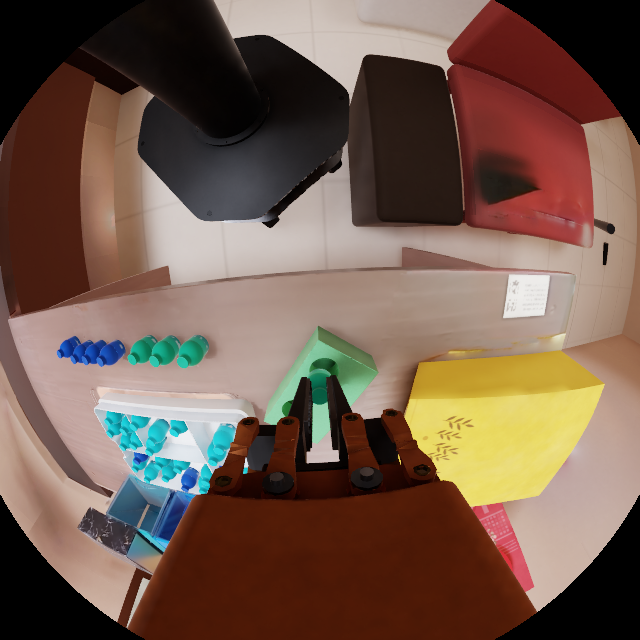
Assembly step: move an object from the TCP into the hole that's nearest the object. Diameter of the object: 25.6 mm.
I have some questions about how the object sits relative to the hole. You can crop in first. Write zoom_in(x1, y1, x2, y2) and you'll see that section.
zoom_in(280, 360, 380, 460)
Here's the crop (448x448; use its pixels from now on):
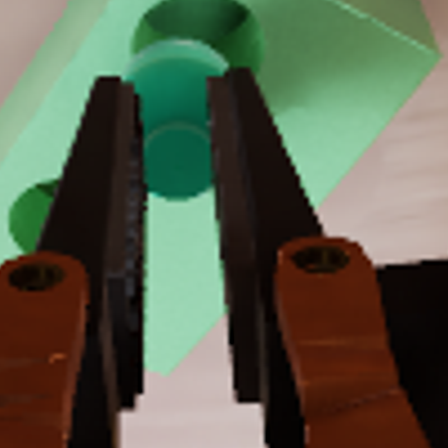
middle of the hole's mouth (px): [198, 49]
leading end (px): [177, 95]
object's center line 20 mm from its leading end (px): [177, 126]
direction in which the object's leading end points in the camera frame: [-0.01, -0.05, 1.00]
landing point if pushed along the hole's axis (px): [177, 83]
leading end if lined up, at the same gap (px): [198, 60]
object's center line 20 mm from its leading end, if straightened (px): [178, 155]

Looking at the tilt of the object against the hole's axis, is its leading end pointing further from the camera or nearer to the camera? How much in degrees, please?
17° further

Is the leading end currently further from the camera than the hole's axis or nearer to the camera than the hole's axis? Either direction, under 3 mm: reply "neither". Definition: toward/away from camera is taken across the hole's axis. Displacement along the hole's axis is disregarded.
further

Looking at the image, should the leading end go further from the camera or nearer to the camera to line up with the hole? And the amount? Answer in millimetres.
7.8 mm nearer
